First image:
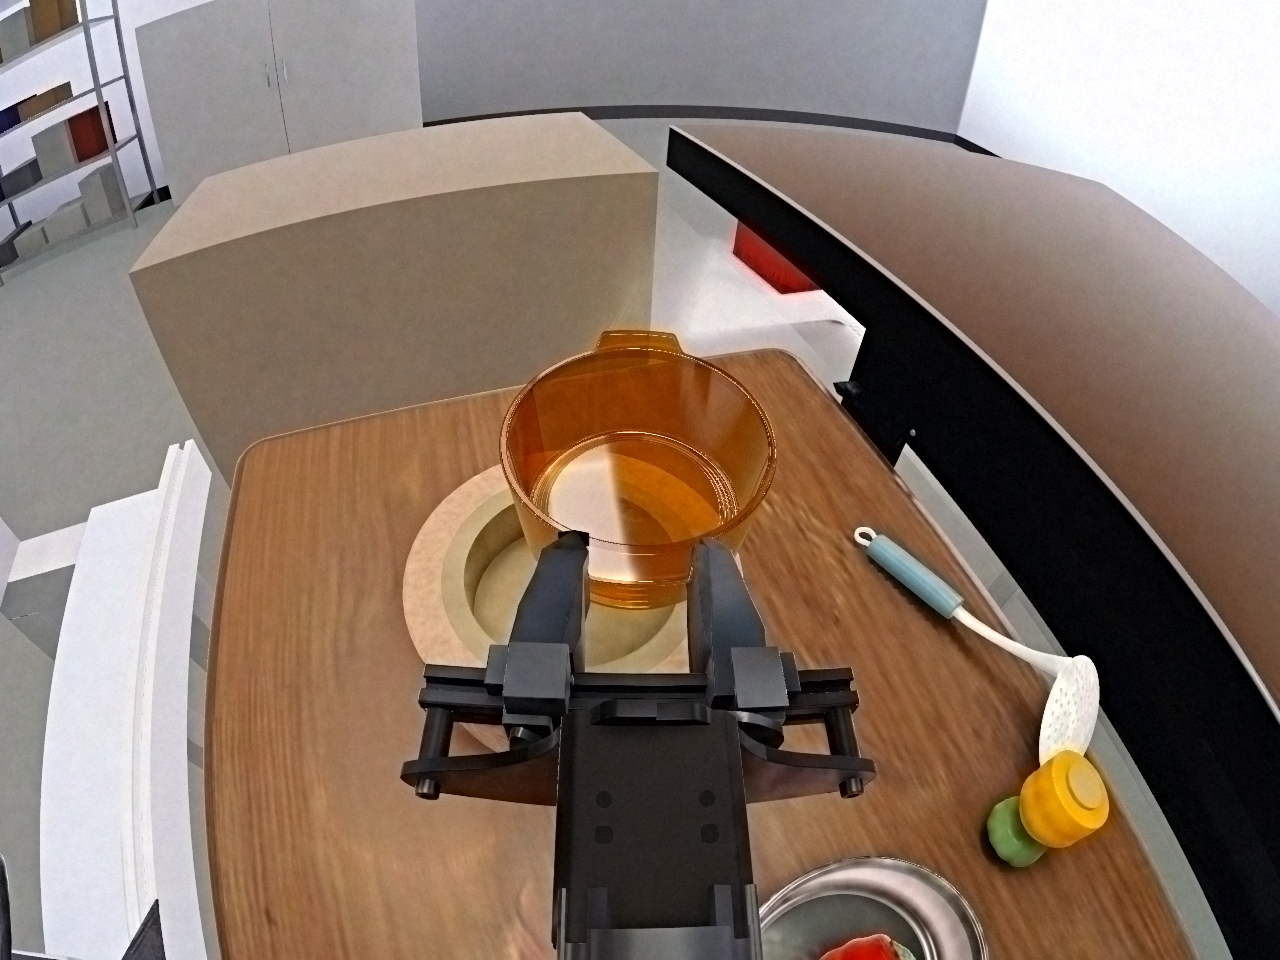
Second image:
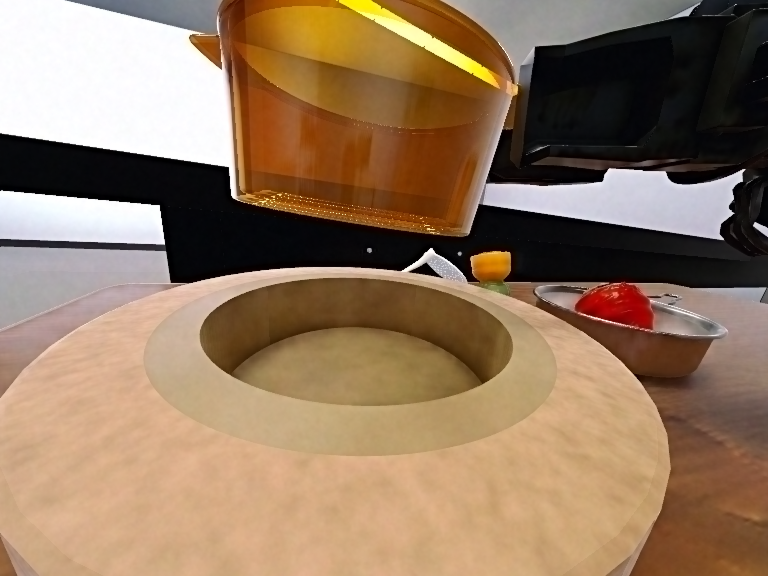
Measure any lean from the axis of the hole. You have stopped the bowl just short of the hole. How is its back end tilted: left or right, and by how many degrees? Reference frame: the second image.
Right, 5°
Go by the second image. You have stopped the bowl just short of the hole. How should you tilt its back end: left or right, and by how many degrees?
Left, 5°
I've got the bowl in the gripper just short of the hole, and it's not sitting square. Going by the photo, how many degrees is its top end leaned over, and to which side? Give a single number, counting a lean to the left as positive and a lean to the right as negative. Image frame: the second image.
-5°
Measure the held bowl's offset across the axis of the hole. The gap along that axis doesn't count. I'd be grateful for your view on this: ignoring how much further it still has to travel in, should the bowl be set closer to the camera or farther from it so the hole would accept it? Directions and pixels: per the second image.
closer
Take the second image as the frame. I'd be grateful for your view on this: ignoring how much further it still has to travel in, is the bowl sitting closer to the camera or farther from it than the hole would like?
farther
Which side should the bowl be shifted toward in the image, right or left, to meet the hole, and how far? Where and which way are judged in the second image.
Right, 4.0 mm
